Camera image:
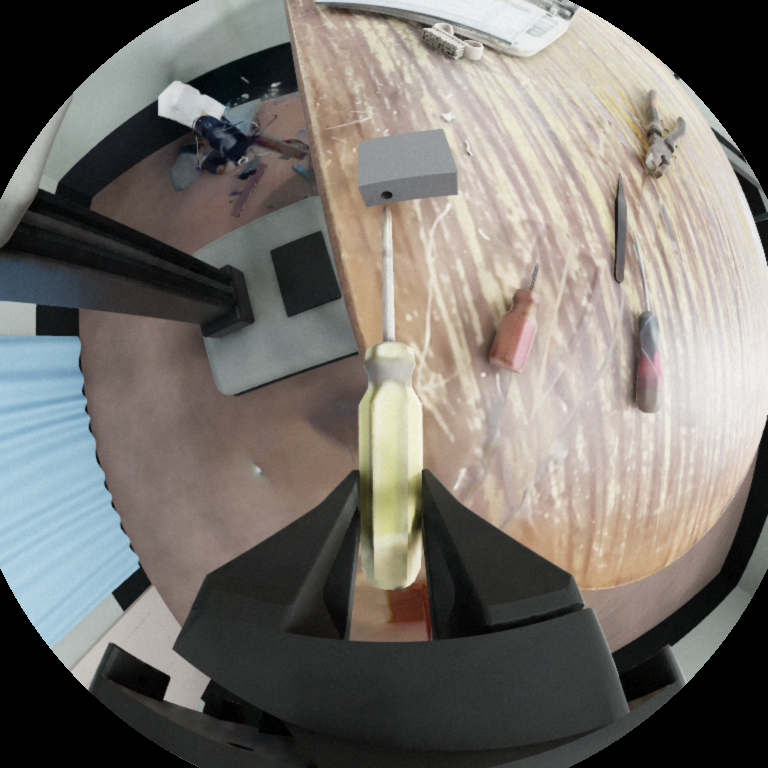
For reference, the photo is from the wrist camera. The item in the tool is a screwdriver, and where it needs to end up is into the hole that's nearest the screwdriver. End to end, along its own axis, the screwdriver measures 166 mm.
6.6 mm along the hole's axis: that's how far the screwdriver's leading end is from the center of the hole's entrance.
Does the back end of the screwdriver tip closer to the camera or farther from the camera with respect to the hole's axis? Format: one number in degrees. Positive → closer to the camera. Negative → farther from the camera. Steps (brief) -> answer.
Leading end at (385, 206)
50 mm back along its center line: (387, 299)
If it were straight, that would be at (390, 295)
The difference has a component of 4.1 px farther from the camera
At about 1.16 px/mm, that's 4.1 / 1.16 = 3.5 mm
Its back end leans asin(3.5 / 50) = 4° that way, so its leading end points closer to the camera
Answer: -4
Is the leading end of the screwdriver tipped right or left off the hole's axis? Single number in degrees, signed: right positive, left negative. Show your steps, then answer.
Leading end at (385, 206)
50 mm back along its center line: (387, 299)
If it were straight, that would be at (390, 295)
The difference has a component of 3.8 px left
At about 2.5 px/mm, that's 3.8 / 2.5 = 1.5 mm
Its back end leans asin(1.5 / 50) = 2° that way, so its leading end points right
Answer: 2
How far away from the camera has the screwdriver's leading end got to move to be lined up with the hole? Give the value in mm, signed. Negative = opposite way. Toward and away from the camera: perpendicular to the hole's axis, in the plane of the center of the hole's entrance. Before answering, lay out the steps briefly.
Leading end at (385, 206), hole at (386, 195)
Gap along the axis ≈ 6.6 mm
Pushed straight in, it lands at (385, 197)
Its miss has a component of 2.4 px farther from the camera
Scale that way ≈ 1.43 px/mm
Offset = 2.4 / 1.43 = 1.7 mm
Answer: -1.7
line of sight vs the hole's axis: 42°
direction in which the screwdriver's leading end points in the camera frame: [-0.01, -0.99, 0.12]
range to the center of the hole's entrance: 15.2 cm
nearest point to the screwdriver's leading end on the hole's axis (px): (387, 204)
